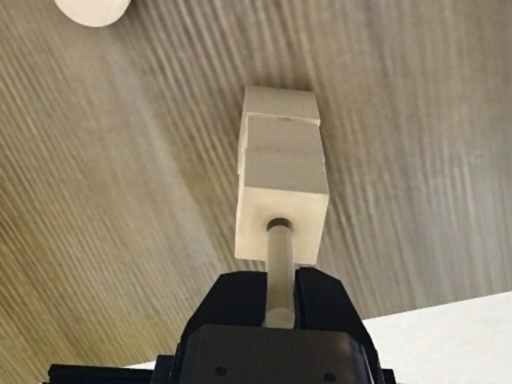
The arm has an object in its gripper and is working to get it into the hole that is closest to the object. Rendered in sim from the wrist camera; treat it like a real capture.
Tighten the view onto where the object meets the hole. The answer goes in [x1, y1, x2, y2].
[210, 180, 340, 310]
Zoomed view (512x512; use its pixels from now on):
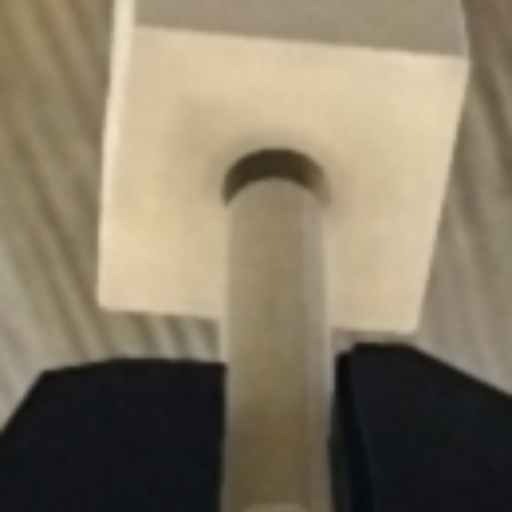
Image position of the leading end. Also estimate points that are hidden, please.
(274, 221)
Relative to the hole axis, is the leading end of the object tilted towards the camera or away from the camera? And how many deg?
9° away
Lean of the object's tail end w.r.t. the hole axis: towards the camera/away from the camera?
towards
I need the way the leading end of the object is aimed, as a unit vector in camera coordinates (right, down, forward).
[0.03, -0.42, 0.91]
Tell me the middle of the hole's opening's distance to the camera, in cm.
20.9 cm
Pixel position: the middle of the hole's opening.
(276, 193)
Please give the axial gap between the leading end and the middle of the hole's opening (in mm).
4.2
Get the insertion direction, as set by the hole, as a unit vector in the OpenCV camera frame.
[0.00, -0.56, 0.83]
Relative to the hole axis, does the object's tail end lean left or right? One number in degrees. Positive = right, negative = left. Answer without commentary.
-1
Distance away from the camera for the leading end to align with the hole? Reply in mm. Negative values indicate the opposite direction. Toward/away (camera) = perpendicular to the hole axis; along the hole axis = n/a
0.3
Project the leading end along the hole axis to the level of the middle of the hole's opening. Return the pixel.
(272, 190)
